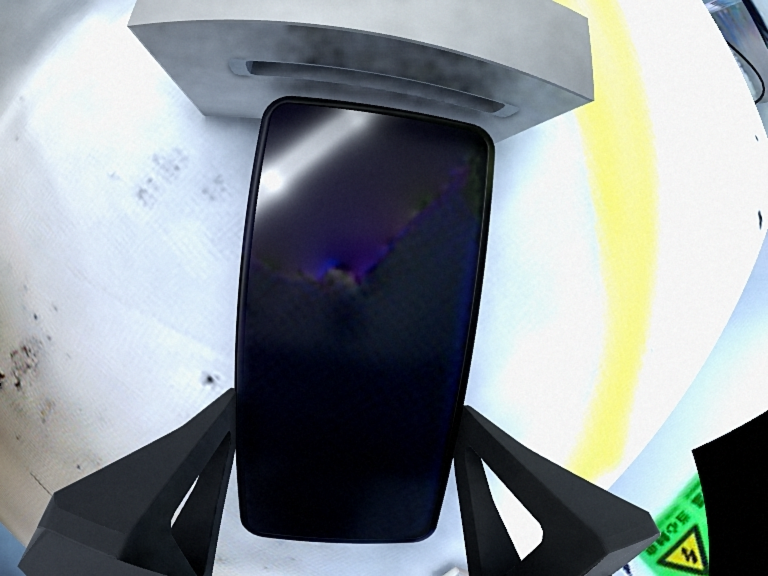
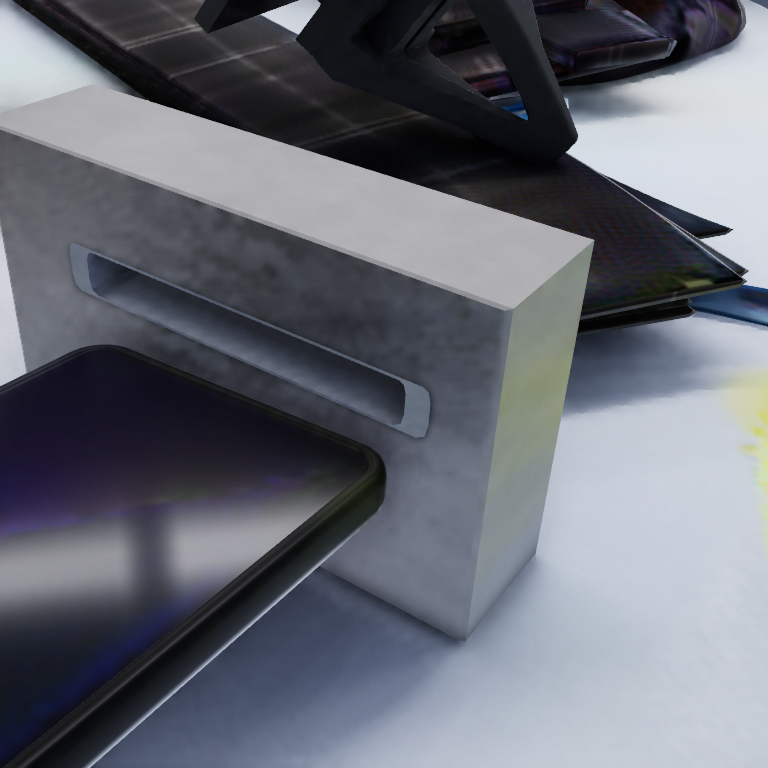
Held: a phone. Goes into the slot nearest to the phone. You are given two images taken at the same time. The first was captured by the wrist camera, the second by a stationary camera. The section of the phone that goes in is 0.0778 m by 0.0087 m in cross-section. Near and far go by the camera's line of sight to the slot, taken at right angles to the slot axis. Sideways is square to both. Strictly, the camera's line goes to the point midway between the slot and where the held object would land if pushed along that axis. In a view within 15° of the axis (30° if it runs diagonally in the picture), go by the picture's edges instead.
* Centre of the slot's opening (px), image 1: (379, 81)
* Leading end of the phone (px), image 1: (384, 109)
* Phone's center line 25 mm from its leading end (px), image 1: (375, 181)
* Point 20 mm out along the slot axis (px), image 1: (372, 143)
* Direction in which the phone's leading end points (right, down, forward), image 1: [0.12, -0.99, -0.07]
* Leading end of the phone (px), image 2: (240, 407)
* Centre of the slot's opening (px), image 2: (232, 333)
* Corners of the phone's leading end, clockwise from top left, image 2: (115, 338), (387, 448), (386, 487), (119, 373)
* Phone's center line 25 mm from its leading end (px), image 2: (147, 466)
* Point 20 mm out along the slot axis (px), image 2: (159, 378)
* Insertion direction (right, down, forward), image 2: [0.55, -0.45, 0.70]
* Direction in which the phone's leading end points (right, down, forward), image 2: [0.57, -0.41, 0.72]
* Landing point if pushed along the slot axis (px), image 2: (252, 399)
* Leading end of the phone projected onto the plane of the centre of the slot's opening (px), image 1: (385, 100)
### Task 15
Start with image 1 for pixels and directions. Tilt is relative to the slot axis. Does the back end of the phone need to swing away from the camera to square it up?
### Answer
Yes
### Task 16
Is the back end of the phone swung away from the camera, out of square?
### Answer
No
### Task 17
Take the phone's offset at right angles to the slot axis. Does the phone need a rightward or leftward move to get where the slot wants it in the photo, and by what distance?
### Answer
Leftward, 2.5 mm
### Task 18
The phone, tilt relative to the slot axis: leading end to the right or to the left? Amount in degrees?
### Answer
Right, 1°
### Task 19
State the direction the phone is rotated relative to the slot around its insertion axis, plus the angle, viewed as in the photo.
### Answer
counterclockwise, 4°
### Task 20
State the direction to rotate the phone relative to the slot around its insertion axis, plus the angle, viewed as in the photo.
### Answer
clockwise, 4°
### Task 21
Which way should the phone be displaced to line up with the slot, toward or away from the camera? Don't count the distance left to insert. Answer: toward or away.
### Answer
toward
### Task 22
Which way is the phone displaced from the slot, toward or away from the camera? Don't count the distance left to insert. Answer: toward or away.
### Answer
away
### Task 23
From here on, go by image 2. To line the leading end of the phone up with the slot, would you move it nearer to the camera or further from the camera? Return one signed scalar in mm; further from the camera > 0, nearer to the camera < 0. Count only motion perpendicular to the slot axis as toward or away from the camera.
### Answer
-6.5
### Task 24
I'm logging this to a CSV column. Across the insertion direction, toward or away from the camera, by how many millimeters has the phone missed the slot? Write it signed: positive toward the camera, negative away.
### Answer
-6.5
